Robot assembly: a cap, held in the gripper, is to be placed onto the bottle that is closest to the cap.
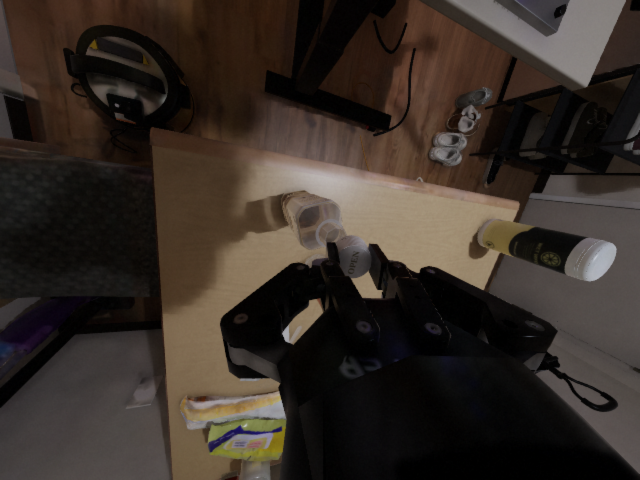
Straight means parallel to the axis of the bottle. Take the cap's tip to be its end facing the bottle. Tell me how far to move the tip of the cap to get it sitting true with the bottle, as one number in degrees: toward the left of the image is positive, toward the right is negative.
17°
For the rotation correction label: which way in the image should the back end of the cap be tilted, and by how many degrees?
Right, 17°
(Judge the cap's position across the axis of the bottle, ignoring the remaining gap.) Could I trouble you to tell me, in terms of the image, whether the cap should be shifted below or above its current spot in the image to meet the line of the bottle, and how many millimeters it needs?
Above, 2.6 mm
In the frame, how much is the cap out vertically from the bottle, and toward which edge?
2.6 mm, toward the bottom edge
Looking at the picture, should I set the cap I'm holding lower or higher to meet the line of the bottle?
higher
